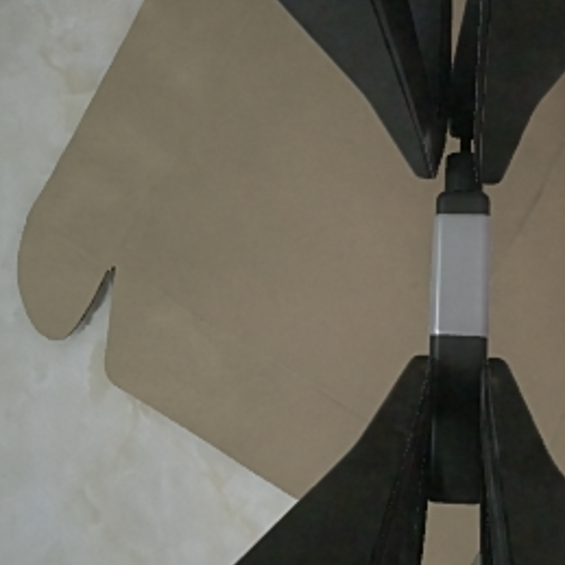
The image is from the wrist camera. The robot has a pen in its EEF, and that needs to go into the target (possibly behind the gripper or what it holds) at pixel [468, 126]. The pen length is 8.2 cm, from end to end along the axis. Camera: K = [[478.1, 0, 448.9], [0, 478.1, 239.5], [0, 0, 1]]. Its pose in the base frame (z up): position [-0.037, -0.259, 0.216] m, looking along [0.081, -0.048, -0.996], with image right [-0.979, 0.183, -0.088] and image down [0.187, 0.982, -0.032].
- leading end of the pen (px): x=466, y=134
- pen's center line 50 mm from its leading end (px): x=459, y=338
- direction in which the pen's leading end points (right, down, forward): [0.04, -0.97, 0.24]
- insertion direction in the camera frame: [0.18, -0.93, 0.31]
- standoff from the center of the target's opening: 2.0 mm
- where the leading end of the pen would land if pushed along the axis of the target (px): x=467, y=127

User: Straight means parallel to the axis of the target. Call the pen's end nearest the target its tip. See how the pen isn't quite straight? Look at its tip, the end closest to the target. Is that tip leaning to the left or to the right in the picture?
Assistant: Left

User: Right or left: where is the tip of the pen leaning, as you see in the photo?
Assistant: left

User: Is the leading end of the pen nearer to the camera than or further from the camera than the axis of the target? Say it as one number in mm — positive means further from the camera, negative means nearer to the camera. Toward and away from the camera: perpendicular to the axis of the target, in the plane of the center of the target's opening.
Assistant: +0.4

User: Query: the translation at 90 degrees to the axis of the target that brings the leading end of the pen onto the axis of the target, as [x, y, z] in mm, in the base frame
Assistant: [-0.3, 0.0, 0.4]

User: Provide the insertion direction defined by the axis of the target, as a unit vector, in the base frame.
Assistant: [-0.32, -0.90, -0.29]

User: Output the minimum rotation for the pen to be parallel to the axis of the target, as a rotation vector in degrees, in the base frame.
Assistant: [5, 1, -7]

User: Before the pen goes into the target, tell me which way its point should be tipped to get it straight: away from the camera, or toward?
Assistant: Away
